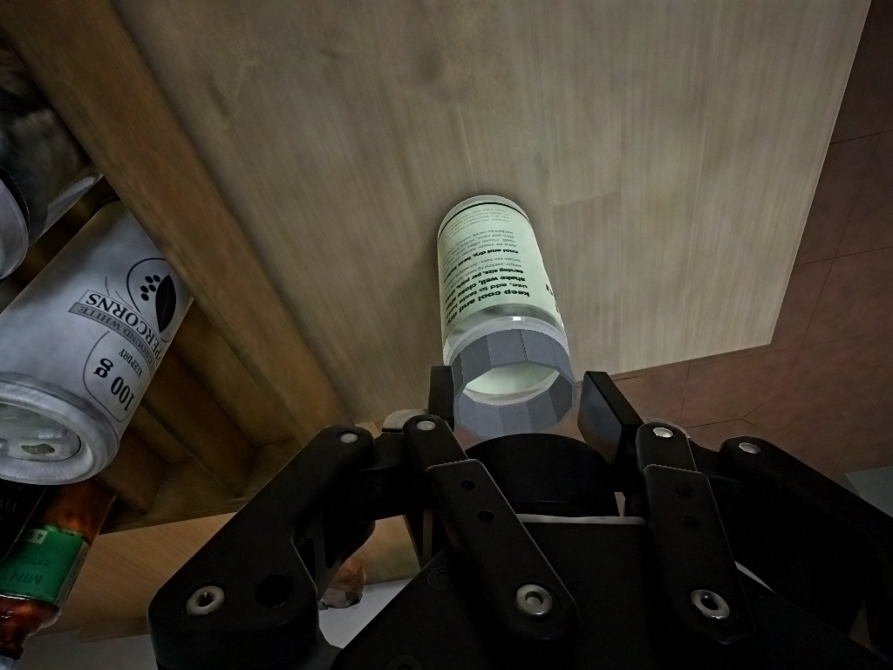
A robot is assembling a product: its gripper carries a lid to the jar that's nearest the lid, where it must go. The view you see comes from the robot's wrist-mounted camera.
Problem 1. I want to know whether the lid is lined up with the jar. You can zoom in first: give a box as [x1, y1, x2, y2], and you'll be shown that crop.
[390, 310, 670, 590]
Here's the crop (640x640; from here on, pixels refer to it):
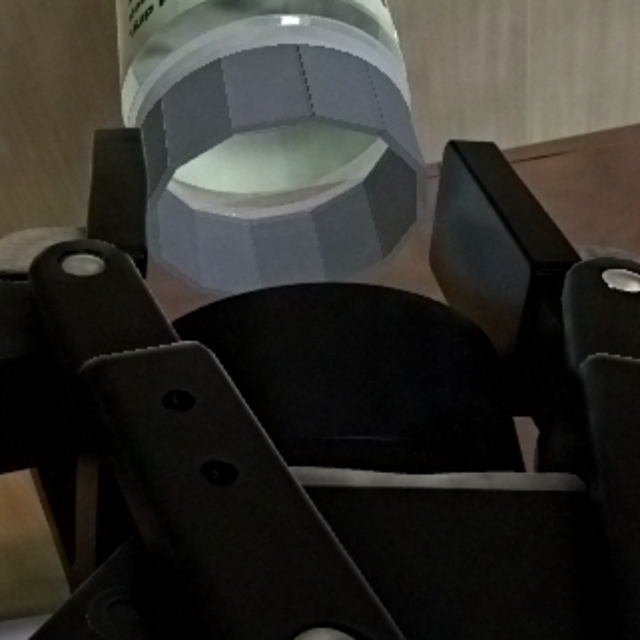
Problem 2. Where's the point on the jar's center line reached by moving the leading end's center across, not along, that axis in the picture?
(321, 388)
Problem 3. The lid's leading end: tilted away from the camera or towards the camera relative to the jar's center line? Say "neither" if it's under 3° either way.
neither
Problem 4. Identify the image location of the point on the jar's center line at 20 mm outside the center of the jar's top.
(309, 331)
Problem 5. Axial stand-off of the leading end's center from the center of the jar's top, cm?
2.88 cm
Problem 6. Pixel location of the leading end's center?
(307, 389)
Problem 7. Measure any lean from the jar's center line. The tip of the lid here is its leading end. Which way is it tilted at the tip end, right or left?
right
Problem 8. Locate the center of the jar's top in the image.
(286, 216)
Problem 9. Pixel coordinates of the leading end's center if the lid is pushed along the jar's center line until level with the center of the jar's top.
(275, 216)
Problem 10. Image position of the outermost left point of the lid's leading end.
(123, 408)
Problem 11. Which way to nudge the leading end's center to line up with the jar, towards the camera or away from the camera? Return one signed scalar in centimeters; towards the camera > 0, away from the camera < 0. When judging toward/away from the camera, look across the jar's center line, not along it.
-0.04
